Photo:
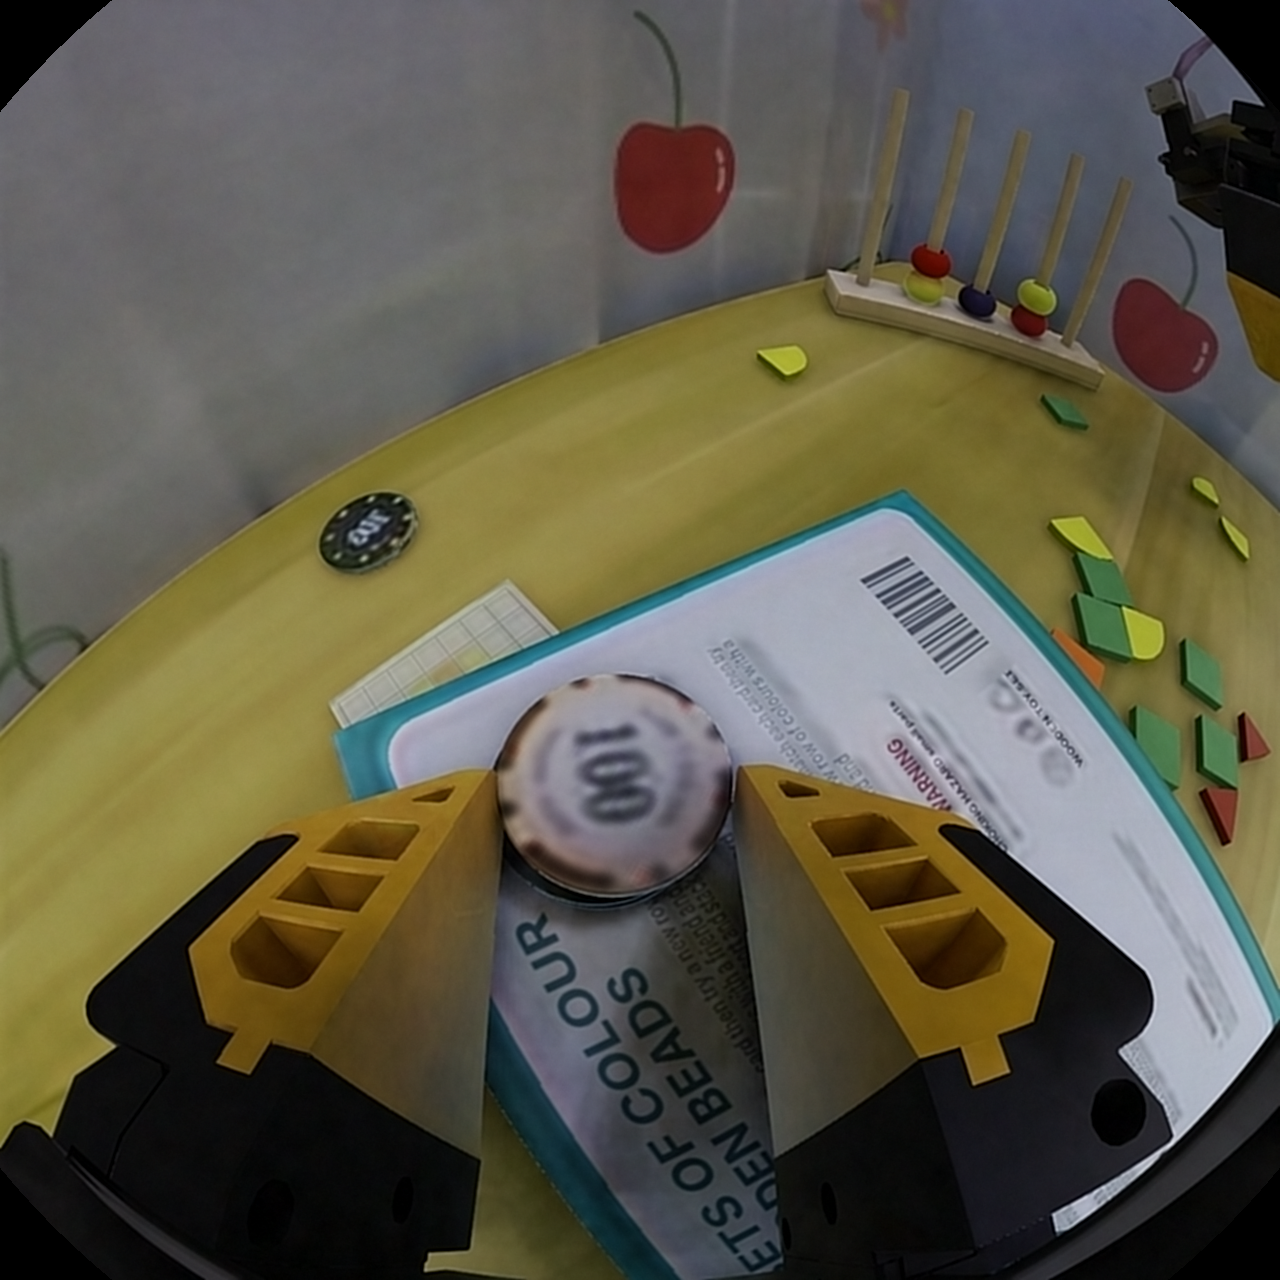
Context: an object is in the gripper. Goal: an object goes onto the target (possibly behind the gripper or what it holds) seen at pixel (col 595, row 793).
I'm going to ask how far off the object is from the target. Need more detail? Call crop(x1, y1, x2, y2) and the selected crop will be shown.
crop(390, 540, 800, 950)
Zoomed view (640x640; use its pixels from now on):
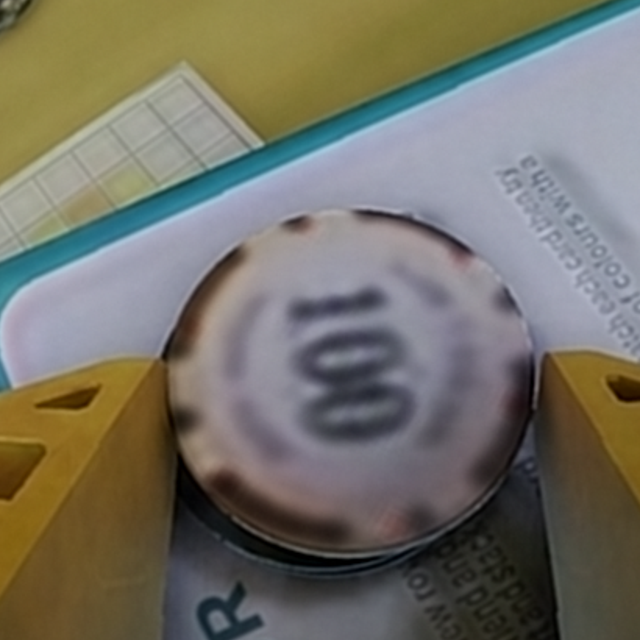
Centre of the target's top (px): (320, 395)
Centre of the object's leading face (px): (349, 378)
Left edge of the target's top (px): (148, 415)
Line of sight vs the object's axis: 20.2°
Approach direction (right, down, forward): [-0.01, 0.56, 0.83]
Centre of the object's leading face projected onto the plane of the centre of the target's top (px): (351, 392)
